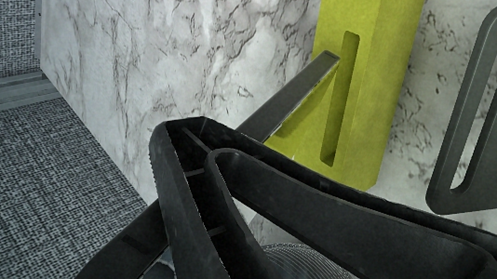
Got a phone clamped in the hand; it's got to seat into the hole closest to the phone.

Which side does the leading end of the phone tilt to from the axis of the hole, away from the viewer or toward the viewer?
away
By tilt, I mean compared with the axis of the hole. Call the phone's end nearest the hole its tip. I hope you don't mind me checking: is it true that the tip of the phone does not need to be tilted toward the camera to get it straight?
No
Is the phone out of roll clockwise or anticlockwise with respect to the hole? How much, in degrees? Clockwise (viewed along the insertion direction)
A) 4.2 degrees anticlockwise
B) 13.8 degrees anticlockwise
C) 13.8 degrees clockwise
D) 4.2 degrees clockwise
C
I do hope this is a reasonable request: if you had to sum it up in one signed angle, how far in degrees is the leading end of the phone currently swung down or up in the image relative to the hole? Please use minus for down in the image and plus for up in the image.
+13.0°
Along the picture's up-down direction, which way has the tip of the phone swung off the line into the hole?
Upward
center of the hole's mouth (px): (338, 102)
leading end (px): (305, 113)
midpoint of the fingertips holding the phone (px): (132, 262)
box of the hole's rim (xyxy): [318, 29, 360, 168]
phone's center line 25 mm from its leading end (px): (286, 136)
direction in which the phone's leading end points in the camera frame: [0.29, -0.30, 0.91]
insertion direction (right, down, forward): [0.64, -0.21, 0.74]
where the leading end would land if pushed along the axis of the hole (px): (337, 100)
